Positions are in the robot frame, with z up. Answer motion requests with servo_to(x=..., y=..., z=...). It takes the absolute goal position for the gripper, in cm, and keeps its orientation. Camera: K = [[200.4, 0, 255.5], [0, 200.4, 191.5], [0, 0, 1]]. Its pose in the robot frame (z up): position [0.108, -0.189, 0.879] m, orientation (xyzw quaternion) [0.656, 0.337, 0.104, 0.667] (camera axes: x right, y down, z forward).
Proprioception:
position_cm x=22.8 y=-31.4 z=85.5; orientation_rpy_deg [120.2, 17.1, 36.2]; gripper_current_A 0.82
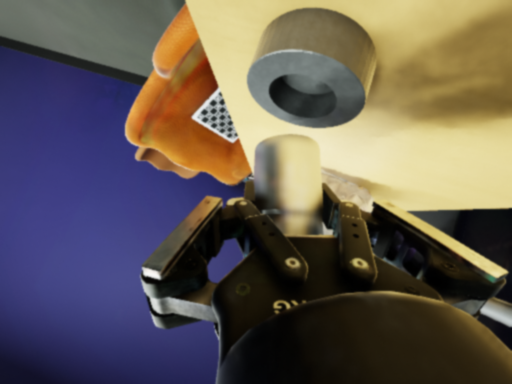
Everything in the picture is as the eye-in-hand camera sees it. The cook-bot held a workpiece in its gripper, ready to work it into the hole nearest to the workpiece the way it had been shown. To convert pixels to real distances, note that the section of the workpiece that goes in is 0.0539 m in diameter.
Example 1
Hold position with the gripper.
servo_to(x=22.8, y=-31.4, z=85.5)
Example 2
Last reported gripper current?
0.82 A
